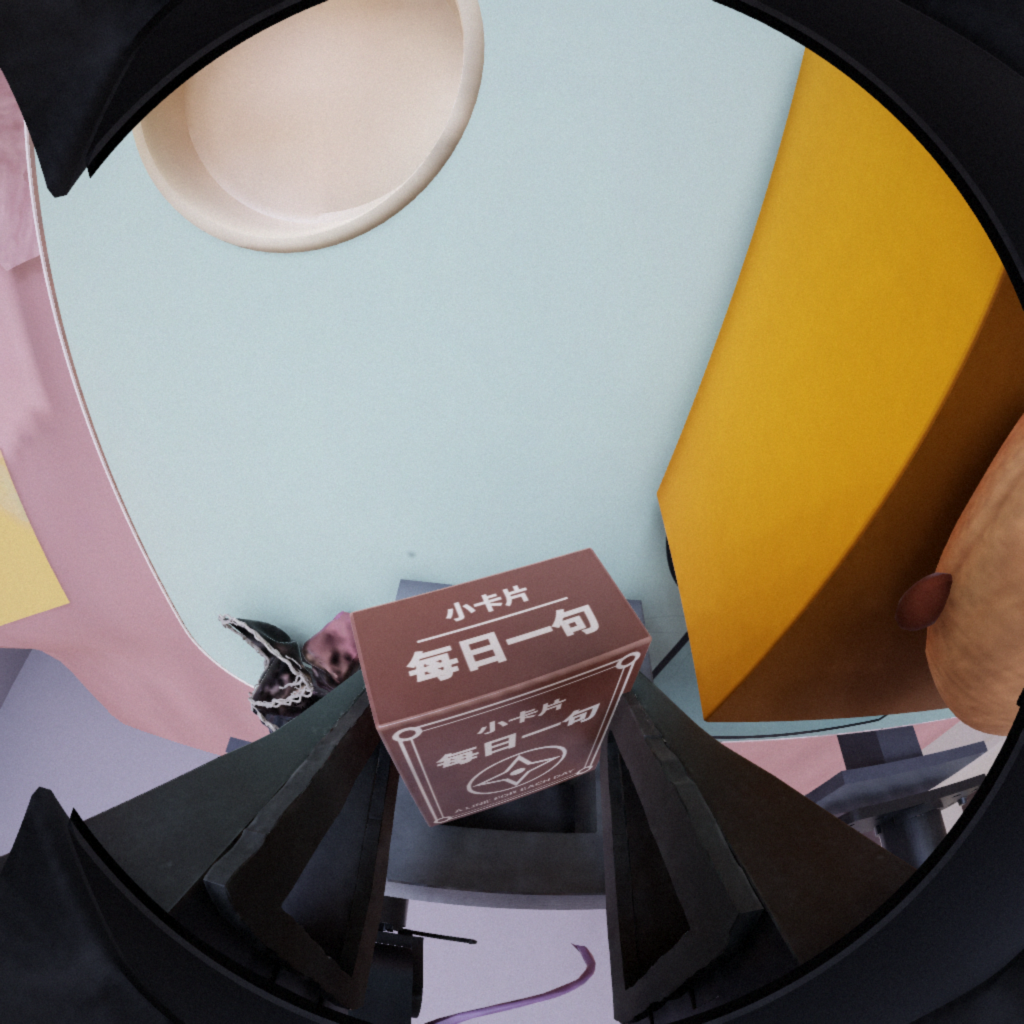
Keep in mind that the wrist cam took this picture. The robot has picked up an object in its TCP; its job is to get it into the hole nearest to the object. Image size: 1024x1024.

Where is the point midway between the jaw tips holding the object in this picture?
[503, 686]
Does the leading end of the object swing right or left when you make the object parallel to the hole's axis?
Left
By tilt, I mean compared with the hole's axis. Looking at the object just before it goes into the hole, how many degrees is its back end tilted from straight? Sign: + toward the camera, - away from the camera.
+2°
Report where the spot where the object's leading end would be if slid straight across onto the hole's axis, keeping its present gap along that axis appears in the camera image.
[522, 763]
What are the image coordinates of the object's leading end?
[499, 762]
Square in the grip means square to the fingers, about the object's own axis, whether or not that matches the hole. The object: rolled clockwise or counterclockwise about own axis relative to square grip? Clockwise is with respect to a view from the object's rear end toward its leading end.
Counterclockwise
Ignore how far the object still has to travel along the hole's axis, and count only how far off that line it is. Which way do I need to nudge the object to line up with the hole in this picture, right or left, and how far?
Right, 5 mm
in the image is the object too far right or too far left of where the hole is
too far left
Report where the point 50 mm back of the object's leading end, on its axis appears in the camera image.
[498, 646]
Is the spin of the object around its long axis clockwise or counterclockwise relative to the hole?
Counterclockwise
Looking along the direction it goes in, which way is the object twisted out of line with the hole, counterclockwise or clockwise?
It's twisted 24° counterclockwise out of line.
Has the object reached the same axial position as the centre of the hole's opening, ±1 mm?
No
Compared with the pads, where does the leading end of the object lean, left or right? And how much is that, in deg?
0°
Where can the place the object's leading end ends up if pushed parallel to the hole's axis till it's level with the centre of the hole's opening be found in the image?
[494, 787]
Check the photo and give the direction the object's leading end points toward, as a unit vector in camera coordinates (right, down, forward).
[-0.02, 0.74, 0.67]
